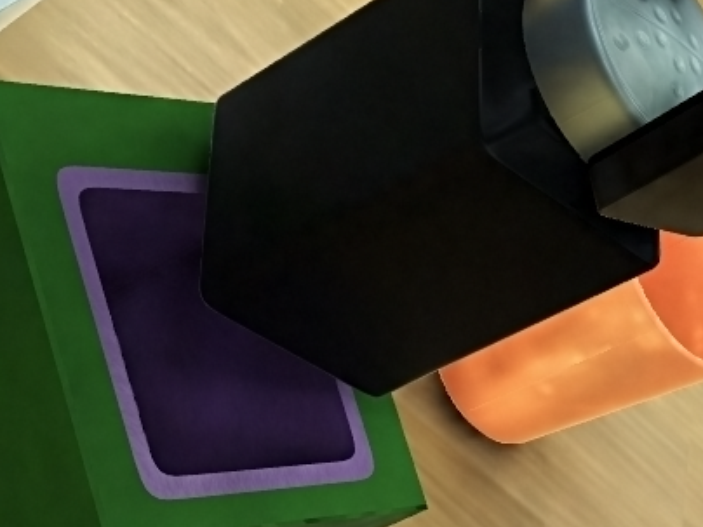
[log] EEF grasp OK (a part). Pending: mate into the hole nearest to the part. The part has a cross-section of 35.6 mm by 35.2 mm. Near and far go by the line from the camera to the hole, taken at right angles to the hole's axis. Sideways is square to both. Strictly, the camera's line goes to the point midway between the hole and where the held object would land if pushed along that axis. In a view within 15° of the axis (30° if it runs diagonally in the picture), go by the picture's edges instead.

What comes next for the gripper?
Roll the part 26° counterclockwise, as seen from its rear end. Shift the part 4 mm down in the image and 16 mm closer to the camera. Then push it straight in.
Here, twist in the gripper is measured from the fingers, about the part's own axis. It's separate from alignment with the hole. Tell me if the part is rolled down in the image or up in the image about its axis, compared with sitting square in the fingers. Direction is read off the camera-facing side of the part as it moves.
Up
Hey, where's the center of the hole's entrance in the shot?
(222, 327)
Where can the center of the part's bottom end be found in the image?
(293, 250)
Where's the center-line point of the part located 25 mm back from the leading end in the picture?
(423, 179)
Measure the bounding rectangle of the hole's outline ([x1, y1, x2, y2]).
[73, 185, 360, 478]
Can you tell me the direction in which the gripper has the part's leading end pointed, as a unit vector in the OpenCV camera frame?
[-0.71, 0.36, 0.60]
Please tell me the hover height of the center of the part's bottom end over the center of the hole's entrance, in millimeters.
5
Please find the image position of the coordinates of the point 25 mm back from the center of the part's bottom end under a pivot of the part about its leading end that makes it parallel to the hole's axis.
(423, 176)
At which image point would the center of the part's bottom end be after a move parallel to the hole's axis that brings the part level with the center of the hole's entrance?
(268, 265)
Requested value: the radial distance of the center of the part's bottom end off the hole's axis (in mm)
16
